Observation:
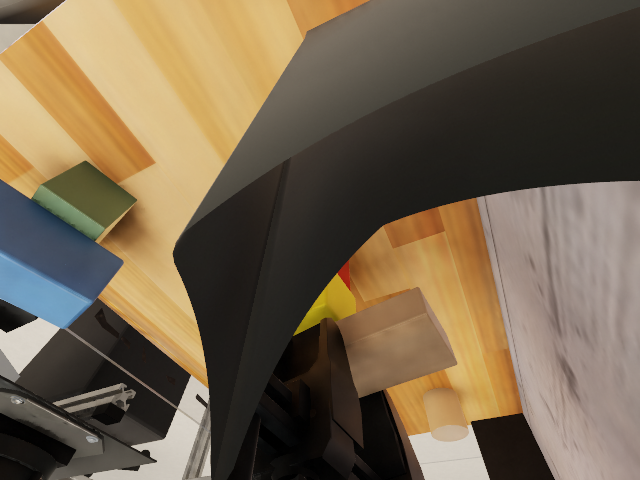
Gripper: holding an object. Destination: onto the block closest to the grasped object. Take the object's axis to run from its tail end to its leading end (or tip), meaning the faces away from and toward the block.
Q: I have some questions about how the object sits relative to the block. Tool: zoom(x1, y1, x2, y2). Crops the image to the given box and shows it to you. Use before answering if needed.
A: zoom(110, 110, 450, 450)
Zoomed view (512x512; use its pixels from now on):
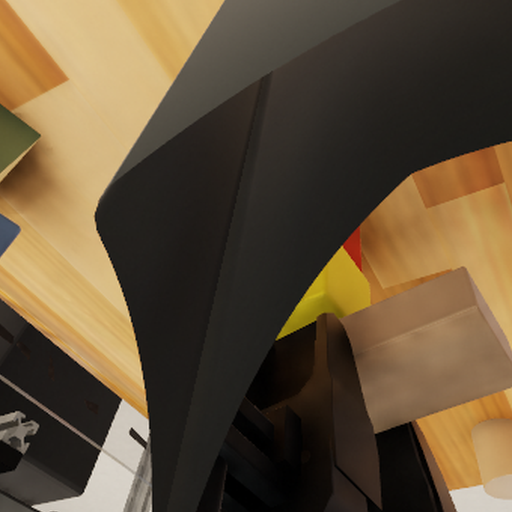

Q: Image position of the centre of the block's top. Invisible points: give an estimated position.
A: (305, 341)

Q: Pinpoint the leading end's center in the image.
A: (334, 363)

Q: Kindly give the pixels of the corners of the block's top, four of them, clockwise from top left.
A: (233, 327), (324, 292), (376, 354), (290, 382)

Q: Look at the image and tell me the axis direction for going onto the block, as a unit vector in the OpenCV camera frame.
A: [0.04, -0.57, 0.82]

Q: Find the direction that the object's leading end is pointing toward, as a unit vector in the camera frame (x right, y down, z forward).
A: [0.03, -0.50, 0.86]

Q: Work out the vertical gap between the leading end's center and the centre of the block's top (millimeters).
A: 6

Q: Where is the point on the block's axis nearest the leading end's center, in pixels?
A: (304, 357)

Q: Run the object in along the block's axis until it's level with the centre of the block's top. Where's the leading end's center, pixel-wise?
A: (334, 346)

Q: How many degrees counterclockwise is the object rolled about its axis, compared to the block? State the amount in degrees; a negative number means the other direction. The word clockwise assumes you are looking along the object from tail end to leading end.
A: 1

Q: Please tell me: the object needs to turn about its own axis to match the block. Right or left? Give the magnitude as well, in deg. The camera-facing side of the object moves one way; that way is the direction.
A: 1 degree right

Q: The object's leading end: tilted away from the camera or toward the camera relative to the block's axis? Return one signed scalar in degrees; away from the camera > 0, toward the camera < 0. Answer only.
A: 5

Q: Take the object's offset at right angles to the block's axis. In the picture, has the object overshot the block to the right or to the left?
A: It has overshot to the right.

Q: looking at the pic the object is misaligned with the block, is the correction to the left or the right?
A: to the left

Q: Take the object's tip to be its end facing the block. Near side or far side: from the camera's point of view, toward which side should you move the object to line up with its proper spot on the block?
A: Near side
